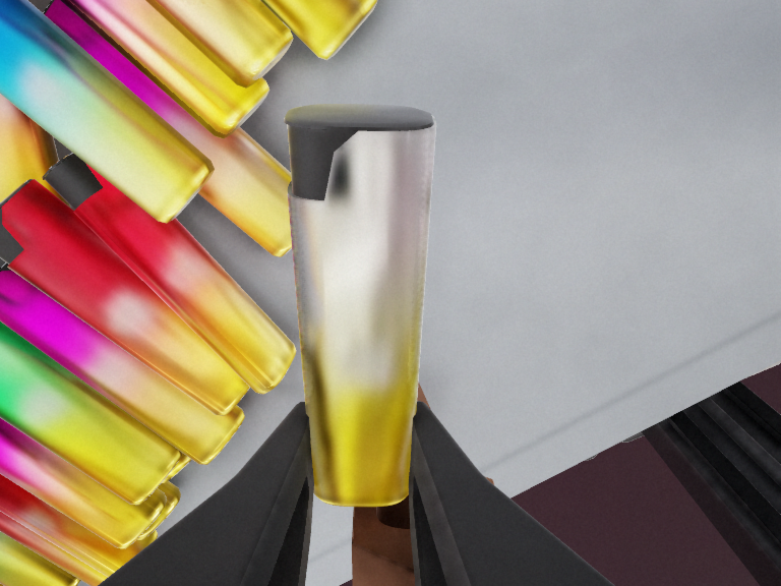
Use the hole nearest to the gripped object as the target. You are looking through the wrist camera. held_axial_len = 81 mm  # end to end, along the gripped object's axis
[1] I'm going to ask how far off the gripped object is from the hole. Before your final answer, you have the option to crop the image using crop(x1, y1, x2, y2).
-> crop(130, 120, 590, 580)
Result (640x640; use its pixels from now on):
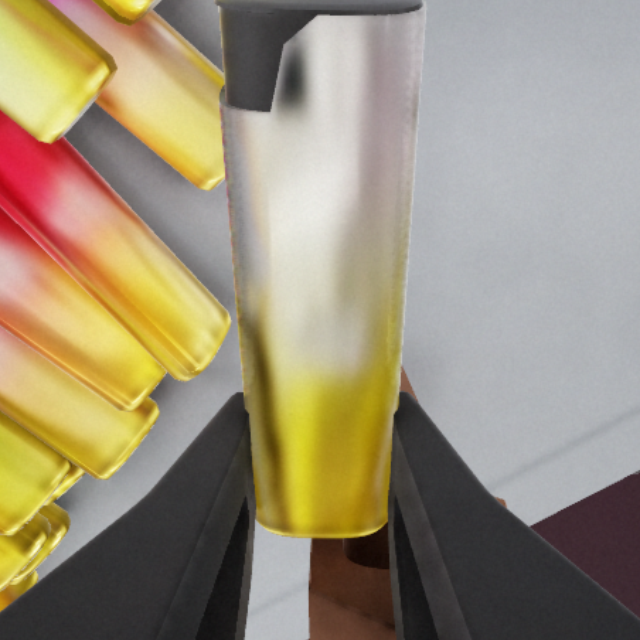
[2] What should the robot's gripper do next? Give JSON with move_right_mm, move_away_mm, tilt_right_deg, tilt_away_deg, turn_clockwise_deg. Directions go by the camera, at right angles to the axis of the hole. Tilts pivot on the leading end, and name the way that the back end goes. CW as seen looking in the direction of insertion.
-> {"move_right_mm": 14.5, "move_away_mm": 0.7, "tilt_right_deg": -1, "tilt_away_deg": 12, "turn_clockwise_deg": 0}
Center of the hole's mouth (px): (414, 540)
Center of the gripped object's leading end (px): (322, 514)
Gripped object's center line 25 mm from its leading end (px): (322, 399)
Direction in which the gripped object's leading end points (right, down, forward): [-0.02, 0.83, 0.56]
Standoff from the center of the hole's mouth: 5 mm
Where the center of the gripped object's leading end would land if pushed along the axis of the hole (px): (323, 541)
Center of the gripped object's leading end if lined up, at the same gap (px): (415, 512)
